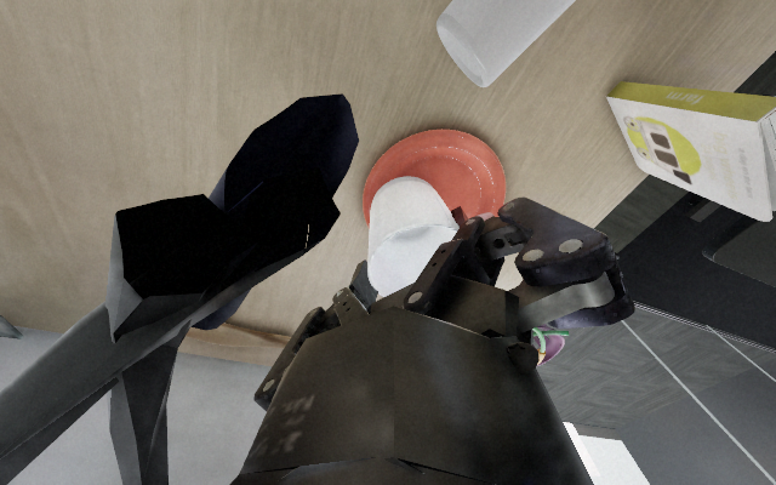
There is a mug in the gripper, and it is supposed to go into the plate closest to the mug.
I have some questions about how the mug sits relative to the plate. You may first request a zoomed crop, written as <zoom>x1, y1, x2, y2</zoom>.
<zoom>220, 60, 510, 350</zoom>
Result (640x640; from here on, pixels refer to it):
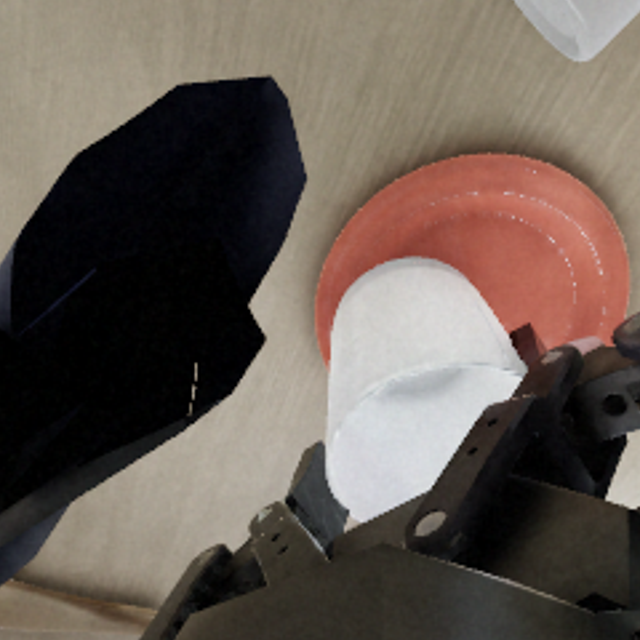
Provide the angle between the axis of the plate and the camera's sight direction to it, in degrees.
30.8
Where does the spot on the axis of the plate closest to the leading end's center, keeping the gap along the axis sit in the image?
(475, 330)
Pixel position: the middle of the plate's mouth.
(474, 326)
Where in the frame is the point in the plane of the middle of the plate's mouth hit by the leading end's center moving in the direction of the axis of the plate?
(407, 324)
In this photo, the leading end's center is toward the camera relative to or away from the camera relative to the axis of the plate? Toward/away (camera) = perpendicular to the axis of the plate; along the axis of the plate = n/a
toward
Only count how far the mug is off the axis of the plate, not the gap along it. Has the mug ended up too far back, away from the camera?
No
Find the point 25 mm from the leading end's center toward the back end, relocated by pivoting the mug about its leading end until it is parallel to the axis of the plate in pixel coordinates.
(414, 359)
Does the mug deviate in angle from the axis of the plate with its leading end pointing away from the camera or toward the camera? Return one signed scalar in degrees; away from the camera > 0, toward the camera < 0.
-1.1
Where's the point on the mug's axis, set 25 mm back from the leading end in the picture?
(415, 360)
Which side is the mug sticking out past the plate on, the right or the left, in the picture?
left
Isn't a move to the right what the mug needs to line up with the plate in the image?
Yes
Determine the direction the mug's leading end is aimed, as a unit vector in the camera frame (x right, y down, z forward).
[-0.07, -0.59, 0.80]
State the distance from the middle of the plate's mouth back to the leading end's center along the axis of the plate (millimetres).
3.6
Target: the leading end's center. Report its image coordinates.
(407, 328)
